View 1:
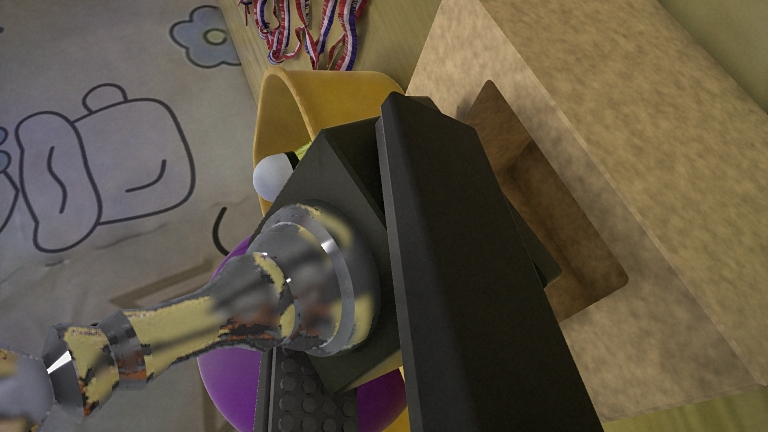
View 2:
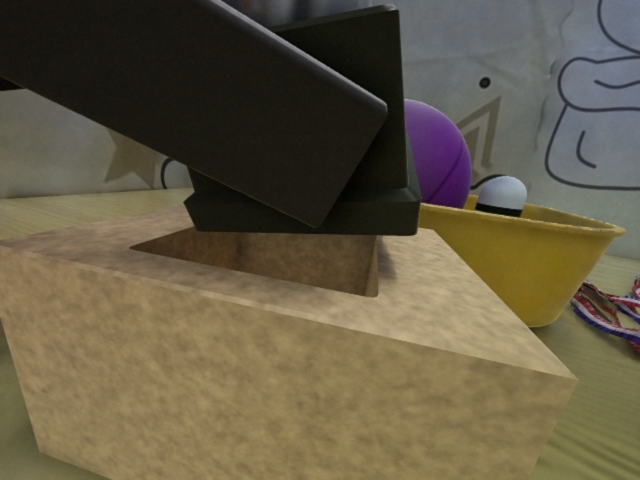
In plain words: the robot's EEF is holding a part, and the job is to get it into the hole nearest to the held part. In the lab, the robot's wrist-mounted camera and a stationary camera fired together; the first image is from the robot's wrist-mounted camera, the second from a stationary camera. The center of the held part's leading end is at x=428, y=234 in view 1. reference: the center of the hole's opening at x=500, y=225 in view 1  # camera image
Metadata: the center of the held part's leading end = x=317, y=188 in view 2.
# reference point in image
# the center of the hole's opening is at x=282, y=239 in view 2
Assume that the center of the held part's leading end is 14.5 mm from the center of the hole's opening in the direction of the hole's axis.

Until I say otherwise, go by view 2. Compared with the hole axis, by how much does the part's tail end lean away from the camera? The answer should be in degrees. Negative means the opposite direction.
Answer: -18
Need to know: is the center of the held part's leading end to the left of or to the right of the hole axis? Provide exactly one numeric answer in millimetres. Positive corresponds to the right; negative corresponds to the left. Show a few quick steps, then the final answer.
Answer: Leading end at x=317, y=188, hole at x=282, y=239
Gap along the axis ≈ 14.5 mm
Pushed straight in, it lands at x=312, y=235
Its miss has a component of 28.5 px to the right
Scale that way ≈ 3.4 px/mm
Offset = 28.5 / 3.4 = 8.4 mm
So: 8.4
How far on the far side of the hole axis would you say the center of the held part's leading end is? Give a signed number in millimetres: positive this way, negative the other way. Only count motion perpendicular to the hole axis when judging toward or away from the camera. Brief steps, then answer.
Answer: View 2: leading end at x=317, y=188, hole at x=282, y=239
View 1: leading end at x=428, y=234, hole at x=500, y=225
Let g be the gap along the axis, d the offset away from view 2's camera, and s the offset to the right in view 2
s ≈ 8.4 mm
In view 2 it looks 15.6 mm out along the axis: 0.95 g + 0.3 d - 0.02 s = 15.6
In view 1 it looks -3.5 mm across the axis (down is positive): 0.55 d - 0.83 s = -3.5
Solving: g = 14.6 mm, d = 6.3 mm
So: 6.3
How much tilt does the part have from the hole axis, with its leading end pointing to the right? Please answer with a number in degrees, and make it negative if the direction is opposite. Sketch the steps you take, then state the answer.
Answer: Leading end at x=317, y=188
30 mm back along its center line: x=299, y=63
If it were straight, that would be at x=329, y=70
The difference has a component of 30.8 px to the left
At about 4.17 px/mm, that's 30.8 / 4.17 = 7.4 mm
Its tail end leans asin(7.4 / 30) = 14° that way, so its leading end points to the right
So: 14
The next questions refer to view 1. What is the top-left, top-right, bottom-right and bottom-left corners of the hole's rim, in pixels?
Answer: x=488, y=75, x=632, y=281, x=510, y=350, x=423, y=192
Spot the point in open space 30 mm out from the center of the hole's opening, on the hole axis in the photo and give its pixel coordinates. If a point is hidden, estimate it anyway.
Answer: x=395, y=260
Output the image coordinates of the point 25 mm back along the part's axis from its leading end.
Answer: x=360, y=260
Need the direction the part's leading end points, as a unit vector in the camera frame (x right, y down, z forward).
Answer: [0.66, -0.19, 0.73]
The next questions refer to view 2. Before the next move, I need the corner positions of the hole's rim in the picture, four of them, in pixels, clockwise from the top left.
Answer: x=124, y=248, x=239, y=211, x=376, y=233, x=378, y=299
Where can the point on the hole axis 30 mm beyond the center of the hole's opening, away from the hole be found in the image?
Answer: x=291, y=123
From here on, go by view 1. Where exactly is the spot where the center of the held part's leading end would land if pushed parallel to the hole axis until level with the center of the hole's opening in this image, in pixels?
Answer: x=474, y=219
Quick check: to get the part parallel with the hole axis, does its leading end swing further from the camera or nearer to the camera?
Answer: Nearer
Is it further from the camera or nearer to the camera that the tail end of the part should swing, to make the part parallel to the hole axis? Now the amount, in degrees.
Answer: 23 degrees further
